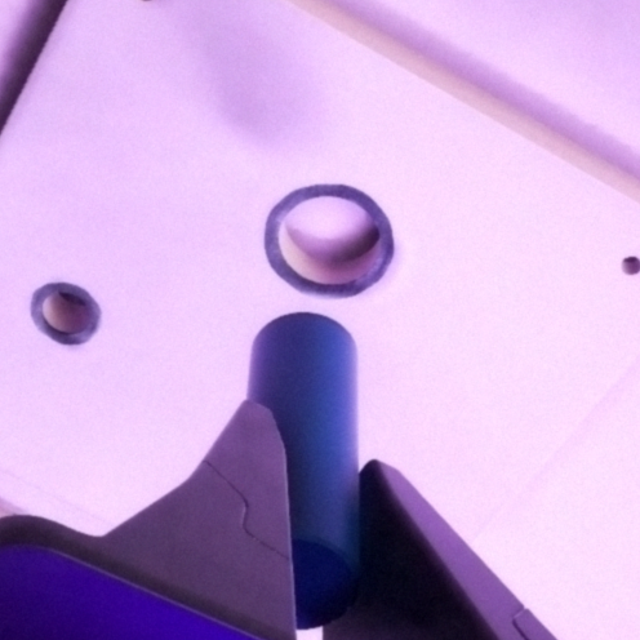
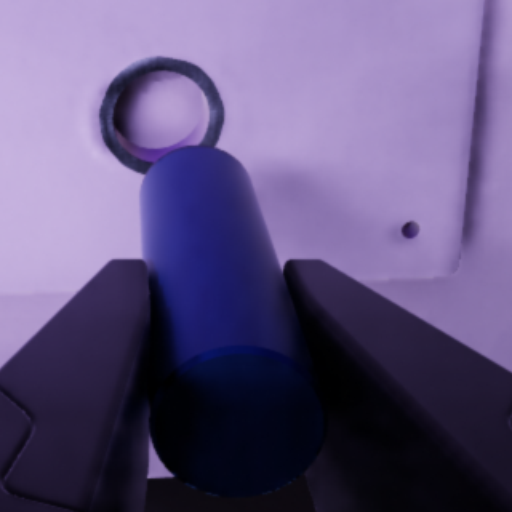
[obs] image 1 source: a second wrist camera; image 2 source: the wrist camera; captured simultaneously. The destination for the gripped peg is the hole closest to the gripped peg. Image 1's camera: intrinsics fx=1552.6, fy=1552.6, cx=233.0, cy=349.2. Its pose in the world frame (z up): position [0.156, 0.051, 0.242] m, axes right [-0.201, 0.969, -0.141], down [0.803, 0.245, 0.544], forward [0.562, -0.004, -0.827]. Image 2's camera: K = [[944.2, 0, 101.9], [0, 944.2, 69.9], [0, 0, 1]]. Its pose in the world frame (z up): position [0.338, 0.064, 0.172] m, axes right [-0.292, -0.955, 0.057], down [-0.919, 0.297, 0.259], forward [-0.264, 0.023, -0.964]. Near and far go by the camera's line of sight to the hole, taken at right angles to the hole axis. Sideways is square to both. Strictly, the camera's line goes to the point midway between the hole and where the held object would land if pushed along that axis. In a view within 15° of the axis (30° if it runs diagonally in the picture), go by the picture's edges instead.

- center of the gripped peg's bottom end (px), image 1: (304, 355)
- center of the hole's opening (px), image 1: (329, 242)
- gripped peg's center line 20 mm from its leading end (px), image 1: (300, 437)
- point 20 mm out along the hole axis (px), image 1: (317, 304)
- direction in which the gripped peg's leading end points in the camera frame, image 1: [0.06, -0.56, 0.83]
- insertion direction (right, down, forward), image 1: [0.14, -0.54, 0.83]
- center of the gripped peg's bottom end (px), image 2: (196, 197)
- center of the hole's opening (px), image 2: (161, 118)
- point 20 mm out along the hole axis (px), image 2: (176, 158)
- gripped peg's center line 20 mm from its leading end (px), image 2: (209, 266)
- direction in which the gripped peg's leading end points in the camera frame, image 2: [0.02, -0.28, 0.96]
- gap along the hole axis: 35.2 mm
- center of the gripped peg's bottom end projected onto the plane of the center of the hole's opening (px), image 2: (165, 118)
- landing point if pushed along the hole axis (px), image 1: (326, 239)
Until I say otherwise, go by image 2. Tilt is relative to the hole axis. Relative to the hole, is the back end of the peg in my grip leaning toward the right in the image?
No
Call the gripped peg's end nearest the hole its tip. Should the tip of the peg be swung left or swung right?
It should be swung left.
